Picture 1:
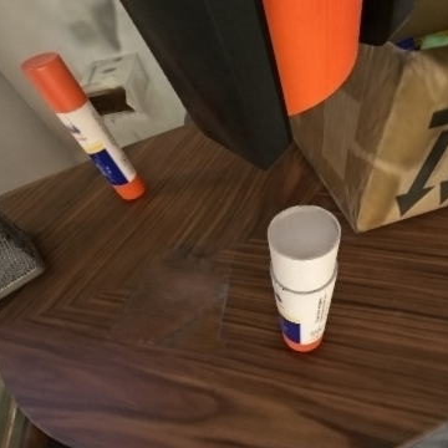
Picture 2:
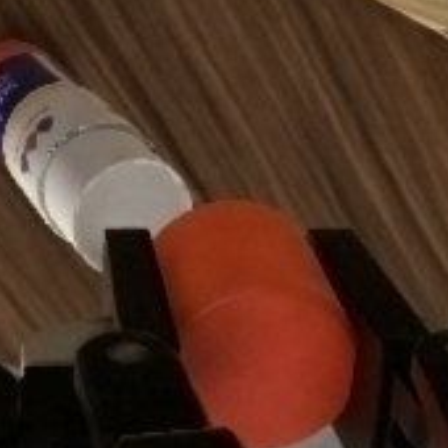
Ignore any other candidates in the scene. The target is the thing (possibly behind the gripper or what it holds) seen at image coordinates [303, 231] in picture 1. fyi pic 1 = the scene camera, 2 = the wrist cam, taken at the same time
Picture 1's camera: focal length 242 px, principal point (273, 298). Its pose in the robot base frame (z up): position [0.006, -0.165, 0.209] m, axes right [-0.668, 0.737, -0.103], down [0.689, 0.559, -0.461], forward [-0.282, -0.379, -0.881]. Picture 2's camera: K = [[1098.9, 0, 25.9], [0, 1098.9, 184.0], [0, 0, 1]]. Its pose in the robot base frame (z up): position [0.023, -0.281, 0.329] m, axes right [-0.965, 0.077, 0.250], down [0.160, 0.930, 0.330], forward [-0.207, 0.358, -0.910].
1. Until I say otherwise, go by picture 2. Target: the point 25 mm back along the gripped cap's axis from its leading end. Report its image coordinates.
(261, 374)
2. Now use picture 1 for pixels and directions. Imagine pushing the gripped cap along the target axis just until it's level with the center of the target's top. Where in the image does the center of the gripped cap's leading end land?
(291, 221)
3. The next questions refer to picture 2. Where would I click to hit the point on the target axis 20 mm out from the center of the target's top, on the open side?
(172, 261)
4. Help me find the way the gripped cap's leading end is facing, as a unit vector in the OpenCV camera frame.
[-0.03, -0.42, 0.91]
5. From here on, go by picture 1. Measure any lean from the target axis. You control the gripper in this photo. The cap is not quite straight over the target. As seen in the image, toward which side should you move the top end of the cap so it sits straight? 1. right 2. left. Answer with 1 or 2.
1
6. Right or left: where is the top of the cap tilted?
left
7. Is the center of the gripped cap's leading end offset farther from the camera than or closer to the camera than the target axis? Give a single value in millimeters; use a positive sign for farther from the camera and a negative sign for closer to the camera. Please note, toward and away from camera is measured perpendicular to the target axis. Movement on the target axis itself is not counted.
4
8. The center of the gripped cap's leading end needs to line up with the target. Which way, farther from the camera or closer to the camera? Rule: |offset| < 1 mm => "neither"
closer
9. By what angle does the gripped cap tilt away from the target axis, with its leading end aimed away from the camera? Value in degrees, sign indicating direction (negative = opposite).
13
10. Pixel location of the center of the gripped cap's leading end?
(282, 63)
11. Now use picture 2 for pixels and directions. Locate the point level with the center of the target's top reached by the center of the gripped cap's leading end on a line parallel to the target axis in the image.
(135, 189)
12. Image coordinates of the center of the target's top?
(132, 219)
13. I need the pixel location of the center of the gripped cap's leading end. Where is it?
(225, 278)
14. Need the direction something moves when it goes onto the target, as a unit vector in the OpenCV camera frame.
[-0.25, -0.33, 0.91]
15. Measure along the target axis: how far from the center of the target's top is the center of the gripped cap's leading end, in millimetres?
40 mm
